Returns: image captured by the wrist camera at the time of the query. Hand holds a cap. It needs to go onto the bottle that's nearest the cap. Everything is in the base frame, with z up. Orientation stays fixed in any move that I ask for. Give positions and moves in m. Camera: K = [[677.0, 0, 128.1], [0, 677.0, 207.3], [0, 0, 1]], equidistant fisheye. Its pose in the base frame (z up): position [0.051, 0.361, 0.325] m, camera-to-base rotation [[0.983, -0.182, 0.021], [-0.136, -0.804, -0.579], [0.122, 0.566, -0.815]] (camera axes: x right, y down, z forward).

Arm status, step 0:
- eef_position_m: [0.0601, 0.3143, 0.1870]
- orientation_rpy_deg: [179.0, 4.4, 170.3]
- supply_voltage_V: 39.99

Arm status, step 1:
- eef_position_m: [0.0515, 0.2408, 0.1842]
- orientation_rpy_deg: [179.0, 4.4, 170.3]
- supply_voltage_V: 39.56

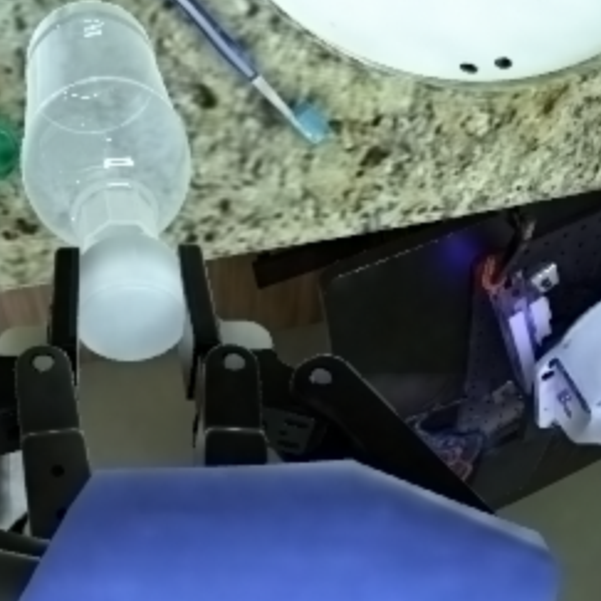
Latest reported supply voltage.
39.56 V

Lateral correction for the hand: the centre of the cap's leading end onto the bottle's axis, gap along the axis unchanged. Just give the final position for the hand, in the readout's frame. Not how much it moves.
[0.0506, 0.2348, 0.1842]

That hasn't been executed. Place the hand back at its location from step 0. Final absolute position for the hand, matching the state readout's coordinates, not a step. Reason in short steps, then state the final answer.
Now at [0.0515, 0.2408, 0.1842]
Move by [0.0086, 0.0735, 0.0028]
x: 0.0515 + 0.0086 = 0.0601
y: 0.2408 + 0.0735 = 0.3143
z: 0.1842 + 0.0028 = 0.1870
Answer: [0.0601, 0.3143, 0.1870]

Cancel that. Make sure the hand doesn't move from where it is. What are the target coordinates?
[0.0515, 0.2408, 0.1842]
